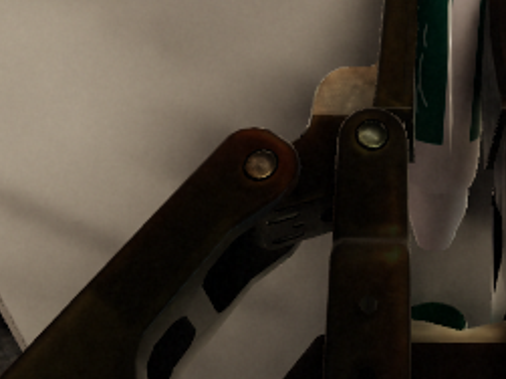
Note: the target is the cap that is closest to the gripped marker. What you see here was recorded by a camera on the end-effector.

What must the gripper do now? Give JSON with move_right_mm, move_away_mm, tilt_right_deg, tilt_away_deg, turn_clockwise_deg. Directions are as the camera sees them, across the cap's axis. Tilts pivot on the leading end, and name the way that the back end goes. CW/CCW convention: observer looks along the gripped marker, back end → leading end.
{"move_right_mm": -0.1, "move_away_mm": -1.6, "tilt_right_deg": -3, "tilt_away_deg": 1, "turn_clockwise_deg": 0}
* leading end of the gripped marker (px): [433, 242]
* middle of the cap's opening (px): [432, 321]
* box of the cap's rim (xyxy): [402, 303, 463, 341]
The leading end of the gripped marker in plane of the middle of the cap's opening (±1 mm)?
no
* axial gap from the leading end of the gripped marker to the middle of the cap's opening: 20 mm
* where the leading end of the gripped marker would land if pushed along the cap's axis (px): [433, 317]
